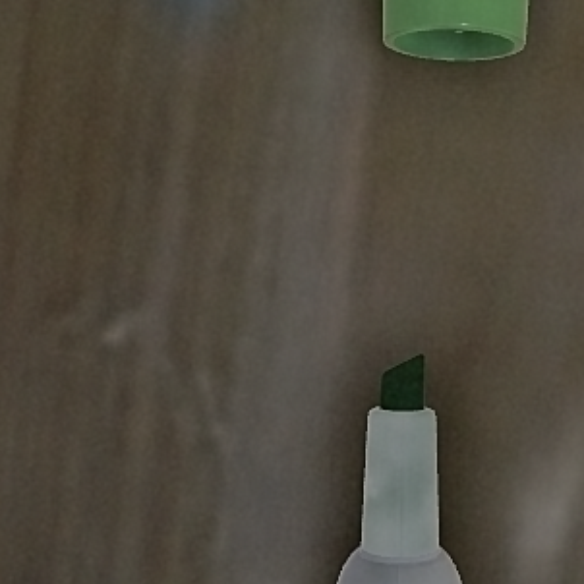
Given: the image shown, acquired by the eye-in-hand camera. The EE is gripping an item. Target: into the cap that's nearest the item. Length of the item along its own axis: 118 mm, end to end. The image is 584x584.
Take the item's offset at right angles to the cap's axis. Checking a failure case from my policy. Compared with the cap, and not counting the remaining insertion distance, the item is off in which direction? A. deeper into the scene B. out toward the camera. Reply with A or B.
A

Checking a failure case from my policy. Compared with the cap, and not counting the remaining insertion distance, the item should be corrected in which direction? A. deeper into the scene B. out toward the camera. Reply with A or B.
B

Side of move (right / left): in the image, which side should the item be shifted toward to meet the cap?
Right

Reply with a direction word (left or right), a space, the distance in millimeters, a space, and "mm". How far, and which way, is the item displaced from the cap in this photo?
left 3.8 mm

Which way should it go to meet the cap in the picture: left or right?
Right

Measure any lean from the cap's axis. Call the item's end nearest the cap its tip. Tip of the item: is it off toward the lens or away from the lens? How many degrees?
Away from the lens, 3.8°

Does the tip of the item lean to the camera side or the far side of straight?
It leans to the far side, by 3.8°.
